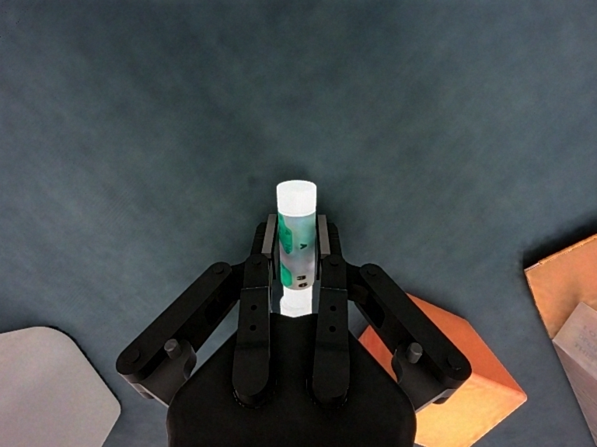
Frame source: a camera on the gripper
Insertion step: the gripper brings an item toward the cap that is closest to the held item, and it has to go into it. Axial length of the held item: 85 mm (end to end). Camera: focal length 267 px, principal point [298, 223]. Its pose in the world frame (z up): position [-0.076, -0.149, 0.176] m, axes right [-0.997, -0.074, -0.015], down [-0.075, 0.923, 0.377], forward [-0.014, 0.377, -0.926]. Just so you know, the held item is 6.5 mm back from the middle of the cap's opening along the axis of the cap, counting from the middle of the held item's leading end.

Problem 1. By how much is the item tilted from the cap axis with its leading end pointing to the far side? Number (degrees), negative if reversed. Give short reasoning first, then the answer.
Leading end at [297, 298]
50 mm back along its center line: [297, 237]
If it were straight, that would be at [295, 235]
The difference has a component of 2.0 px to the near side
At about 0.65 px/mm, that's 2.0 / 0.65 = 3.1 mm
Its rear end leans asin(3.1 / 50) = 4° that way, so its leading end points to the far side
Answer: 4

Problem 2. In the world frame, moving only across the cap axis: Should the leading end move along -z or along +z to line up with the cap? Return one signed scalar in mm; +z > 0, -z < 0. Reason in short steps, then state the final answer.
Move right ≈ -1.7 mm, along [-0.99, -0.11, -0.05]
Move to the far side ≈ 4.8 mm, along [0.05, 0.01, -1.00]
z: -1.7 × -0.05 + 4.8 × -1.0 = -4.7 mm
Answer: -4.7

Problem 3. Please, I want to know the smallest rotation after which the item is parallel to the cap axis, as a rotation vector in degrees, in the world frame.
[3, 0, 1]

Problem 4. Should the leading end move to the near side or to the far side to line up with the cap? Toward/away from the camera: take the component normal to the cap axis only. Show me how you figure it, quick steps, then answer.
Leading end at [297, 298], cap at [295, 301]
Gap along the axis ≈ 6.5 mm
Pushed straight in, it lands at [298, 305]
Its miss has a component of 4.2 px to the near side
Scale that way ≈ 0.88 px/mm
Offset = 4.2 / 0.88 = 4.8 mm
Answer: Far side

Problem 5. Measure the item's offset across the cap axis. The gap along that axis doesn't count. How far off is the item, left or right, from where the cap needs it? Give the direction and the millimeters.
1.7 mm right

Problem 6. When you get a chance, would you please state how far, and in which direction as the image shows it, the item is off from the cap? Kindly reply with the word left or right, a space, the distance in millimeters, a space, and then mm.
right 1.7 mm

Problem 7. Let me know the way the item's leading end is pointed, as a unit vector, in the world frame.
[-0.08, 0.99, -0.06]
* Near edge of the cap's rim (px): [296, 310]
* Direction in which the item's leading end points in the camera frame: [0.01, 0.90, 0.43]
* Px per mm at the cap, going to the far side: 0.9
